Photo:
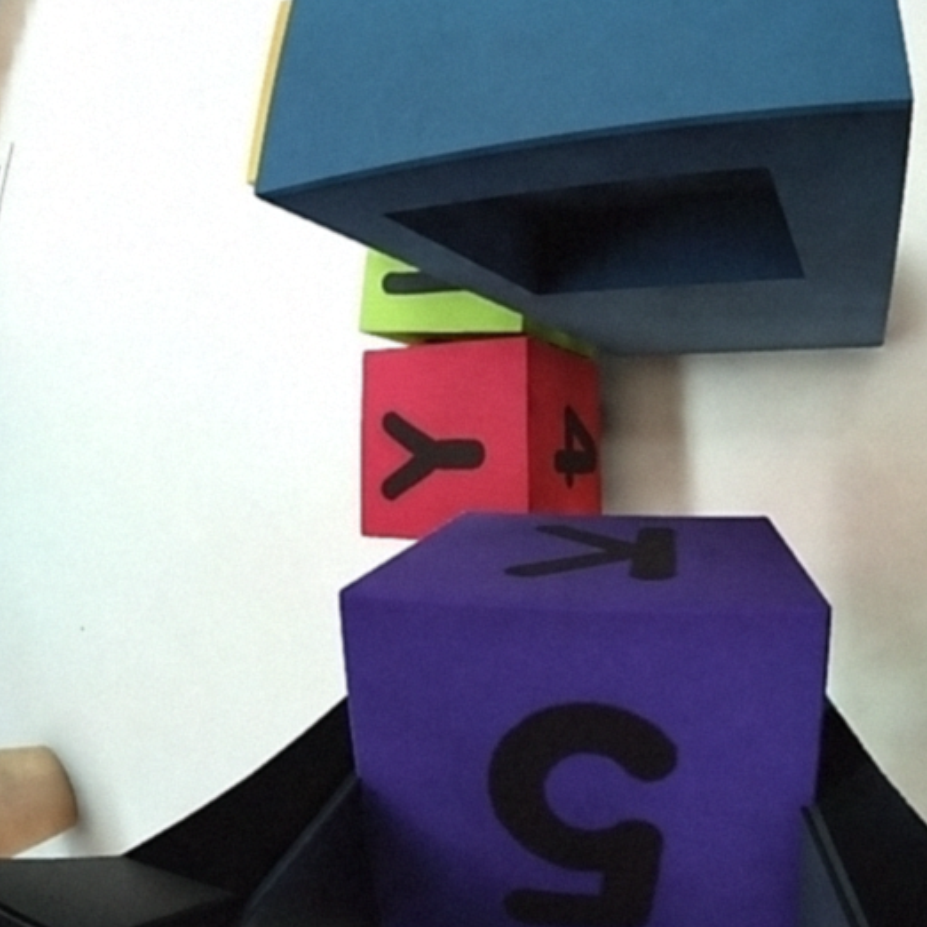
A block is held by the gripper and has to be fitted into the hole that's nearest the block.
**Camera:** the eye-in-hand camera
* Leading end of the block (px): (599, 548)
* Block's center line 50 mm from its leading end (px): (602, 865)
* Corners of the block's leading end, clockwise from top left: (335, 589), (464, 510), (768, 515), (833, 605)
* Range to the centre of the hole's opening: 11.3 cm
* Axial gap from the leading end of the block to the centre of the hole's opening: 0.0432 m
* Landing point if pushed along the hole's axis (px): (603, 223)

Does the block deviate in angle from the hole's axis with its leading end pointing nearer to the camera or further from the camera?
Nearer

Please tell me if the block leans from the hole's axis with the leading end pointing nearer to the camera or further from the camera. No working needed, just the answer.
Nearer

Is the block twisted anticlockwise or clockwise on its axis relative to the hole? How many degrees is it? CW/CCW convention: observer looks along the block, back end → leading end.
Clockwise, 15°

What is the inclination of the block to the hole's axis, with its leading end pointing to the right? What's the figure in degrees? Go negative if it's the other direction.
0

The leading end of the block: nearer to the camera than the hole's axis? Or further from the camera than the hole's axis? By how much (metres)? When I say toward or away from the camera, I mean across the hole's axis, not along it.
Nearer, 0.0112 m

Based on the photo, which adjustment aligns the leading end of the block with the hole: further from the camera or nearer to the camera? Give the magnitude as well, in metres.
Further, 0.0112 m

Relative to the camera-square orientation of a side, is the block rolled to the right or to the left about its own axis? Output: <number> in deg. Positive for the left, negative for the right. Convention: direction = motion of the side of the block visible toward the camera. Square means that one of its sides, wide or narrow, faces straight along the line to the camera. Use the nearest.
5
